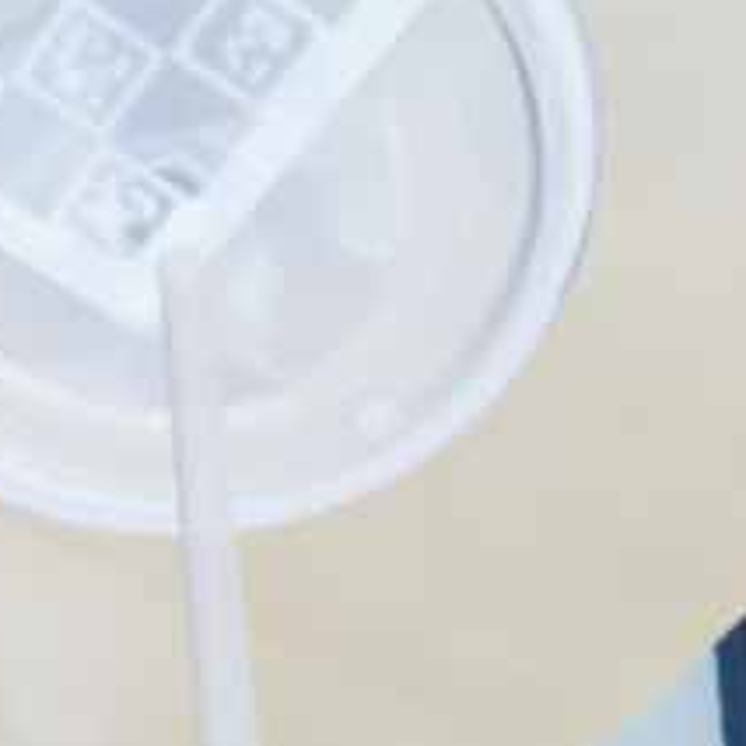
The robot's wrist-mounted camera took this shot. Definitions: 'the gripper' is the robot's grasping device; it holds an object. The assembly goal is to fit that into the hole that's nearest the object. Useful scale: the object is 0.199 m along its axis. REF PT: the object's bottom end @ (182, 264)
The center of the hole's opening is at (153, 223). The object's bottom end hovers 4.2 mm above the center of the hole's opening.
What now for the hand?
Swing the object's back end 7 deg left, pivoting on its leading end. Shift the object 0.42 cm left and 0.23 cm toward the camera. Then guide it straight in.

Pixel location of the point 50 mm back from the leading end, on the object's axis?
(209, 551)

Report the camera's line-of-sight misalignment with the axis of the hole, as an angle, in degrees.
34 deg

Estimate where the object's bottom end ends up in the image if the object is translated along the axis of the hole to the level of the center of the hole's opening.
(185, 243)

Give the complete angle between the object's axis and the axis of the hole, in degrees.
7 deg
